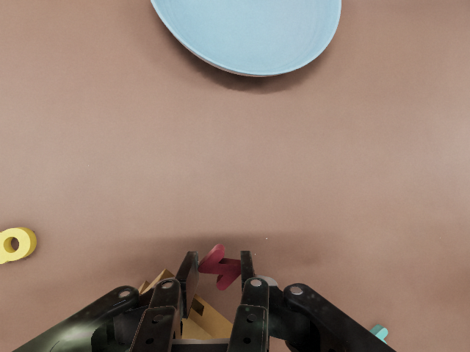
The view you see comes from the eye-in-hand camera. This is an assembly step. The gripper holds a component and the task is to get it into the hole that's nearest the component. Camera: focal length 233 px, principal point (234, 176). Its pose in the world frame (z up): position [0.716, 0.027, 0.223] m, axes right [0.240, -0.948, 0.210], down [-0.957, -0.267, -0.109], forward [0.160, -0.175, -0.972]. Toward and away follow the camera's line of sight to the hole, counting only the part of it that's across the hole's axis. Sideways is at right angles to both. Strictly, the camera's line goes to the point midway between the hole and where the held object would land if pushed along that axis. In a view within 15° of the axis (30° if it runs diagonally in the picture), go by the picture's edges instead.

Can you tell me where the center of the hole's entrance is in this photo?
(188, 299)
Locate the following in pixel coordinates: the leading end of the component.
(209, 278)
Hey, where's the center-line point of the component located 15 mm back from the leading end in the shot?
(224, 263)
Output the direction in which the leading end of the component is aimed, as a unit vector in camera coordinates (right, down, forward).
[-0.67, 0.73, 0.12]
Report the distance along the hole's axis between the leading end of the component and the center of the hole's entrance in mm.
15.6 mm
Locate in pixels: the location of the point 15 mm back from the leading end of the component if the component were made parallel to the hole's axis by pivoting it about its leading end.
(224, 263)
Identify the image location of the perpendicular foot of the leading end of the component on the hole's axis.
(204, 283)
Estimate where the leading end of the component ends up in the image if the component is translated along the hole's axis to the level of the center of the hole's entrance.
(194, 293)
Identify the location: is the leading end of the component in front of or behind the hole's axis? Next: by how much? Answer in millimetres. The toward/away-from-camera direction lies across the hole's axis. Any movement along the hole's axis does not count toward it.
9.5 mm behind
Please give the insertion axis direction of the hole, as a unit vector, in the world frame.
[-0.84, 0.42, -0.35]
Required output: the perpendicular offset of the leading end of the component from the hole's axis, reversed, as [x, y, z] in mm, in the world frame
[-1.6, 4.0, 8.5]
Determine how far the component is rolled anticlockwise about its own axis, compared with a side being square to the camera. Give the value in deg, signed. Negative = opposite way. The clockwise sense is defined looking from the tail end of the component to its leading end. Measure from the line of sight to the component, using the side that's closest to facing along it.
18
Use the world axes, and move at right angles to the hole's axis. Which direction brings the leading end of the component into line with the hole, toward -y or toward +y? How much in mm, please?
4.0 mm +y
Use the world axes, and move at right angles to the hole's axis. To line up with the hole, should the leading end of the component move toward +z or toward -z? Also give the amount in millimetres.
8.5 mm +z
